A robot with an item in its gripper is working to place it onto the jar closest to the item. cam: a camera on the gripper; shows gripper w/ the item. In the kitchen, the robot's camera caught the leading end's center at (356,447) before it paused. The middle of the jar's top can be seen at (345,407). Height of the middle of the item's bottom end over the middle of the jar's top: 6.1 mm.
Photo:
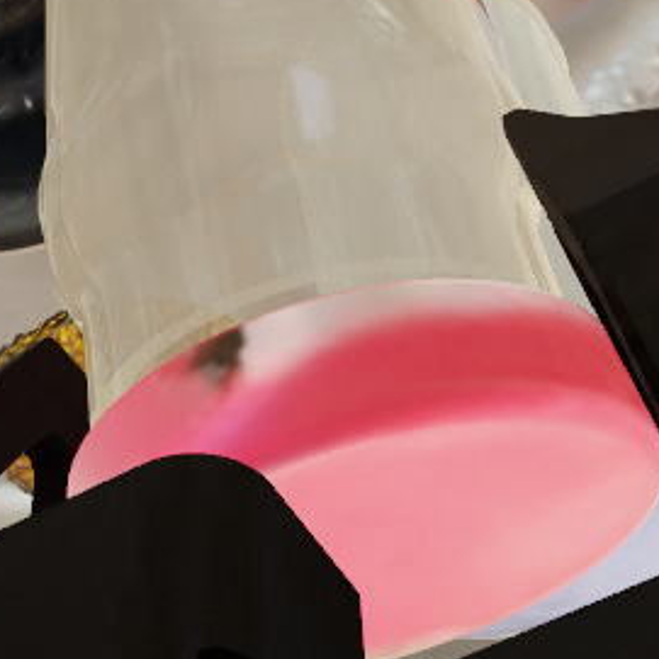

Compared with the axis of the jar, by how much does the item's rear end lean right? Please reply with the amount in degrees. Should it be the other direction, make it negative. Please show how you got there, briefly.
Leading end at (356,447)
10 mm back along its center line: (373,518)
If it were straight, that would be at (372,520)
The difference has a component of 1.4 px right
At about 8.18 px/mm, that's 1.4 / 8.18 = 0.2 mm
Its rear end leans asin(0.2 / 10) = 1° that way, so its leading end points left
Answer: +1

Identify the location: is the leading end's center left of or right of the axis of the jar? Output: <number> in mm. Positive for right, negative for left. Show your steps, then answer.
Leading end at (356,447), jar at (345,407)
Gap along the axis ≈ 6.1 mm
Pushed straight on, it lands at (347,406)
Its miss has a component of 2.4 px right
Scale that way ≈ 7.6 px/mm
Offset = 2.4 / 7.6 = 0.3 mm
Answer: +0.3

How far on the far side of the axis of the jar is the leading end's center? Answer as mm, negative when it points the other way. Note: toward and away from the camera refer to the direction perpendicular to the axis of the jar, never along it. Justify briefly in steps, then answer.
Leading end at (356,447), jar at (345,407)
Gap along the axis ≈ 6.1 mm
Pushed straight on, it lands at (347,406)
Its miss has a component of 0.2 px toward the camera
Scale that way ≈ 3.67 px/mm
Offset = 0.2 / 3.67 = 0.1 mm
Answer: -0.1
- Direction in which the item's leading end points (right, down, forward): [-0.25, -0.71, 0.65]
